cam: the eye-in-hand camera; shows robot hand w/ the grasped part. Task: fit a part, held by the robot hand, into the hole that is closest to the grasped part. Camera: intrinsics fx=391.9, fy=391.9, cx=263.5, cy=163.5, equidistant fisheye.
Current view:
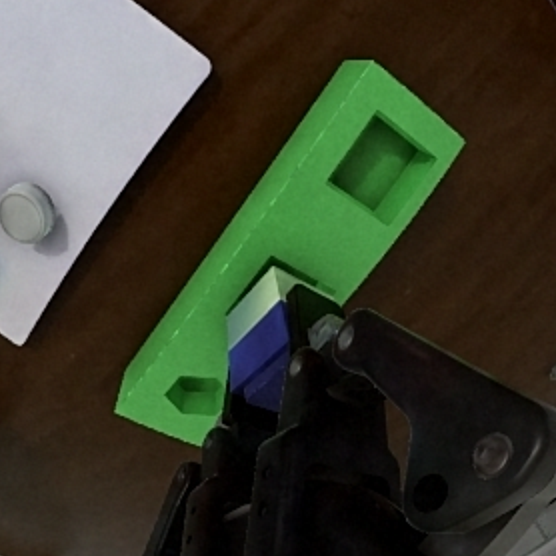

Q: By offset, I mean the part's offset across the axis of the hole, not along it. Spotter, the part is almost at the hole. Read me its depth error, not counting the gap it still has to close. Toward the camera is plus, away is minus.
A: +2.2 mm
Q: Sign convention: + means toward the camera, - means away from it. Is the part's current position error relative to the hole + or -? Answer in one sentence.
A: The error is +.
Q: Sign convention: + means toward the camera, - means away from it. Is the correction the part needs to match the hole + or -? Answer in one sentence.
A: The correction is -.
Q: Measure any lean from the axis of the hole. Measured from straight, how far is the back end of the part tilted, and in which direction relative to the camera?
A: 7°, away from the camera
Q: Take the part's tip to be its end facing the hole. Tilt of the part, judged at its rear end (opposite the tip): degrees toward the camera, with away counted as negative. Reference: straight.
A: -7°
